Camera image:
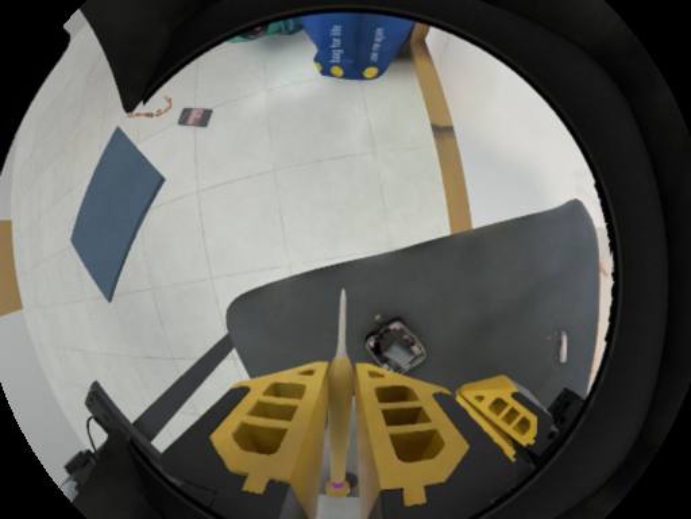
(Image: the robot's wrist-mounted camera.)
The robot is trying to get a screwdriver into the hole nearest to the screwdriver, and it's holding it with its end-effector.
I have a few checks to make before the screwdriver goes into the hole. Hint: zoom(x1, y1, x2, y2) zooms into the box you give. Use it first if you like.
zoom(270, 379, 410, 519)
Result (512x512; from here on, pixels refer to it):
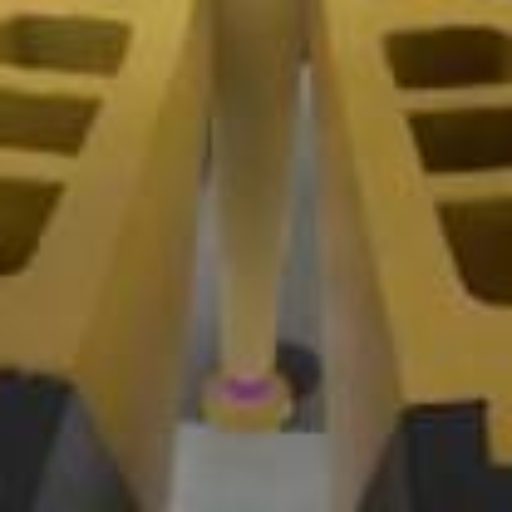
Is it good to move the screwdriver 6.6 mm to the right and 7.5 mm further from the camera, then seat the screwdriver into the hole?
No. Tilt the screwdriver's tail end 9° to the left and 6° further from the camera, pivoting on its leading end. Then make that move, and push it straight in.
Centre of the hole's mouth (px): [277, 373]
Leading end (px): [246, 405]
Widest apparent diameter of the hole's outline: 88 px
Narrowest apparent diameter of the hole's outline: 64 px
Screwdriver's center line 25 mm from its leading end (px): [248, 335]
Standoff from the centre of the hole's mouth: 3.4 mm
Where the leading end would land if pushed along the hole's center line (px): [249, 414]
